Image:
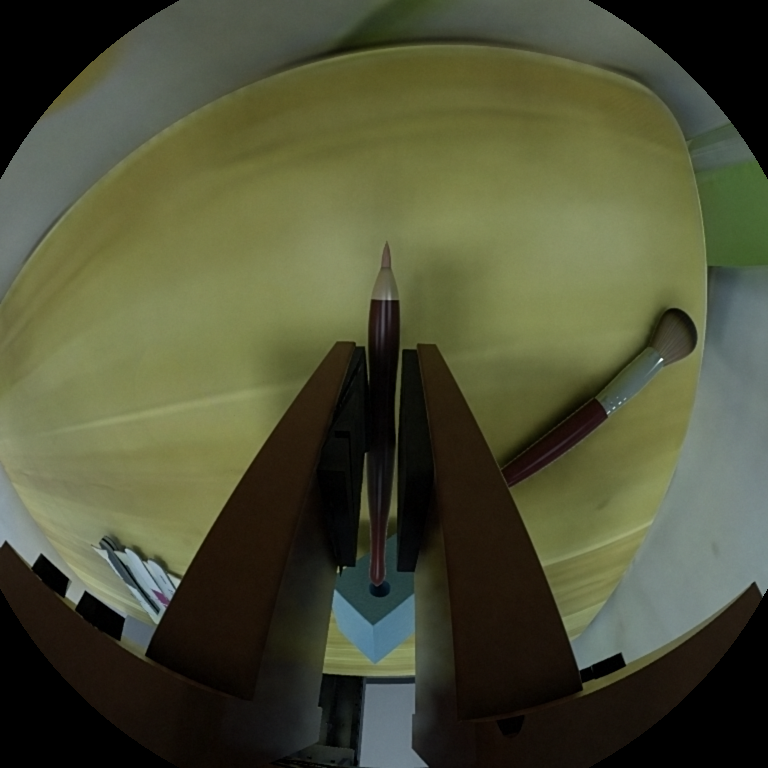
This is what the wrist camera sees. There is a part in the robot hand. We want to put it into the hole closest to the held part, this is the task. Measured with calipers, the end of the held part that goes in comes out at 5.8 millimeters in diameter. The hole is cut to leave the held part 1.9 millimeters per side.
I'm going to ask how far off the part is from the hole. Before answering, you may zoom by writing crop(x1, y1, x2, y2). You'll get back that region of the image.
crop(300, 520, 430, 650)
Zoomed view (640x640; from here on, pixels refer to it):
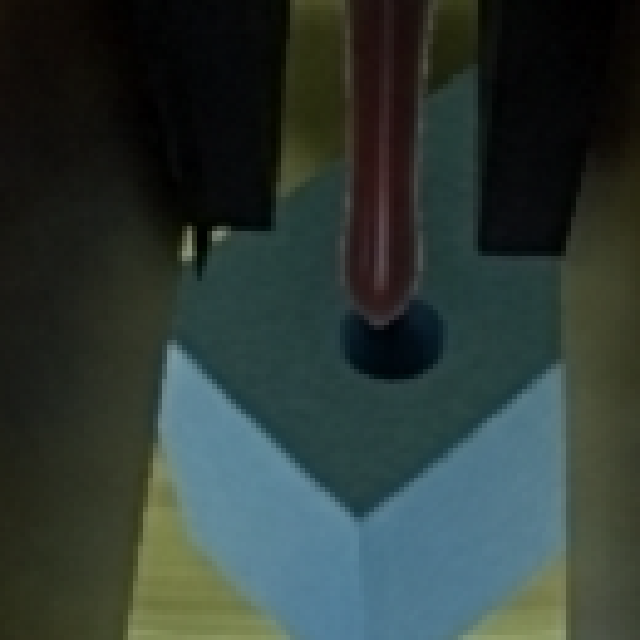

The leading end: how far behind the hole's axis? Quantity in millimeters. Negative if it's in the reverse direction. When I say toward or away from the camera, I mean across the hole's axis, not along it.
-9.0

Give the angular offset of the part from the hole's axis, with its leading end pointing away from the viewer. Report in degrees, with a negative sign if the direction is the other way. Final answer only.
-3

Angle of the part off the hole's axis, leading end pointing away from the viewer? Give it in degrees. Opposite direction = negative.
-3

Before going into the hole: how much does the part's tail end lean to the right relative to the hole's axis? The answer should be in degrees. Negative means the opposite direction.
1

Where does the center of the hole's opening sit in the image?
(392, 336)

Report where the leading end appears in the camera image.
(379, 323)

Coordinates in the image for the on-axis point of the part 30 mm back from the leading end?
(385, 66)

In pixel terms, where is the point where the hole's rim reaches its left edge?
(336, 336)

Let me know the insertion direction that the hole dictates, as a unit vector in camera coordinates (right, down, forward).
[-0.01, 0.93, 0.36]

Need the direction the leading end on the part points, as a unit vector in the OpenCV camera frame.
[-0.03, 0.95, 0.31]

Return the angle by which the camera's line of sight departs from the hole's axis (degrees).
30°

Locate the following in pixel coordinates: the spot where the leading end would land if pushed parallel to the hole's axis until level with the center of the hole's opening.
(380, 421)

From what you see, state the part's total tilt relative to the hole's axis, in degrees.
3°
